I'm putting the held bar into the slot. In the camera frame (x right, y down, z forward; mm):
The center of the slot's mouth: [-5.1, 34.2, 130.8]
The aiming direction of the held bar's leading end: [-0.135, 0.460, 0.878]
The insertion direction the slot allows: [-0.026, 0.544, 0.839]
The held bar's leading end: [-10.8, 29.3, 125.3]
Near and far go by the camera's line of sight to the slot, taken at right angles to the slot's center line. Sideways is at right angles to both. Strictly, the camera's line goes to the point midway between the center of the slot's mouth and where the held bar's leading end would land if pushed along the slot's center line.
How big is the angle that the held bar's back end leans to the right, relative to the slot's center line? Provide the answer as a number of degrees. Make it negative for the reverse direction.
+5.6

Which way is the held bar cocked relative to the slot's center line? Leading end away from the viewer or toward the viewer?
Away

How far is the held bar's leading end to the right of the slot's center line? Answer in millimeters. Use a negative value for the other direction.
-5.7
